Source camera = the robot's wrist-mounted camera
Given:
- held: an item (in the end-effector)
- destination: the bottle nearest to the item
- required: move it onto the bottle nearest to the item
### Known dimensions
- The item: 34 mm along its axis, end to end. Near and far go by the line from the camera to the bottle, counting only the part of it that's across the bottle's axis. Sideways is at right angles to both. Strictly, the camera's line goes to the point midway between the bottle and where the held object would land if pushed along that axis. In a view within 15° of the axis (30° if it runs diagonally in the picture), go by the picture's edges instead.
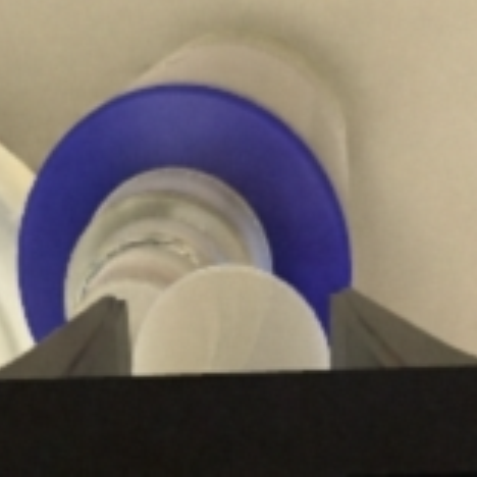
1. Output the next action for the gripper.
Swing the item's rear end 7 degrees to the left and 4 degrees nearer to the camera, pivoting on its leading end. Shift the item 10.8 mm to the left and 4.6 mm further from the camera. Then guide it straight on.
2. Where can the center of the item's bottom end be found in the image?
(231, 367)
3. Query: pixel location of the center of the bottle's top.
(131, 360)
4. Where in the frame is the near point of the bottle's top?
(159, 284)
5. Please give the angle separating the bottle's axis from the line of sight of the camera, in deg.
17 degrees
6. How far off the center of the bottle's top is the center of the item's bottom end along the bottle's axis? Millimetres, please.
2.7 mm
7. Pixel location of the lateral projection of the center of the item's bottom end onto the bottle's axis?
(128, 367)
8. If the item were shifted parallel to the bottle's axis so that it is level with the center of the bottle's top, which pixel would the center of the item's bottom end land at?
(233, 361)
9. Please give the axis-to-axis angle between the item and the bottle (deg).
8 degrees
